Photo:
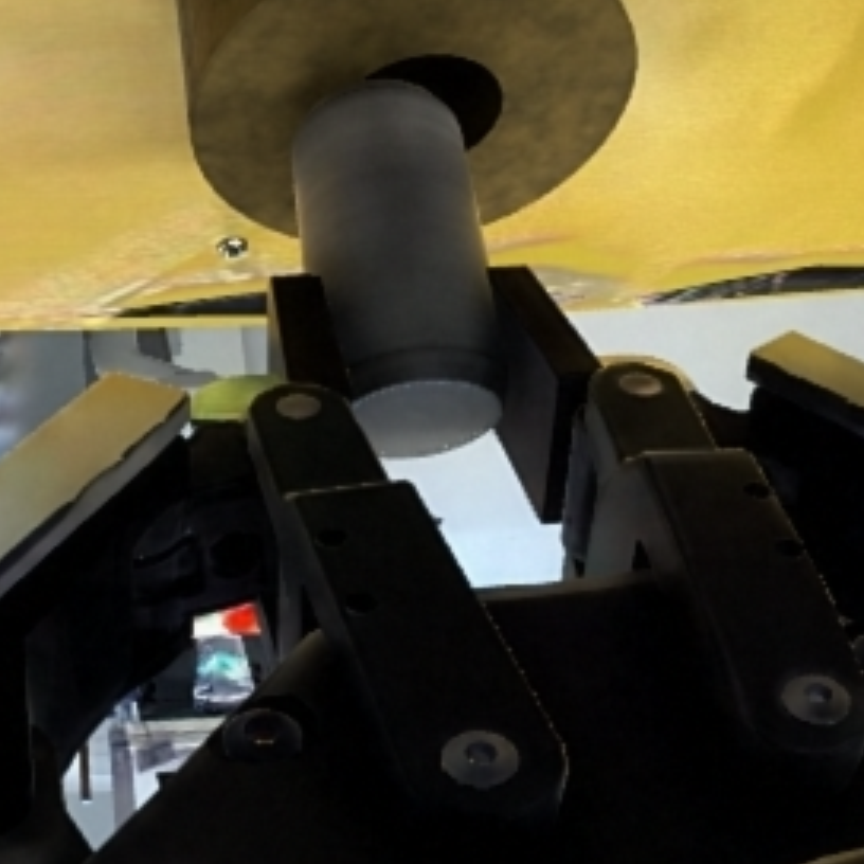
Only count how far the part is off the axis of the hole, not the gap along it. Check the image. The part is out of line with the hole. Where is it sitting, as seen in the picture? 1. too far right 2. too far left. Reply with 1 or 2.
2
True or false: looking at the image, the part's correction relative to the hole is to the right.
True
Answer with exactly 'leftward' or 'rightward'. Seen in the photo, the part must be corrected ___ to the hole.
rightward
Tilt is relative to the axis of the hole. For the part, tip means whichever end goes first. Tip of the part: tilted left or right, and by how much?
Right by 3°
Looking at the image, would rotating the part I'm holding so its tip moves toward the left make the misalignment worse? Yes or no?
No
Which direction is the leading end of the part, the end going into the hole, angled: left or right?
right
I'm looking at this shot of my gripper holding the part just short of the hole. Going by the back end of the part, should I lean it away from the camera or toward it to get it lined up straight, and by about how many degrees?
Away from the camera, 2°
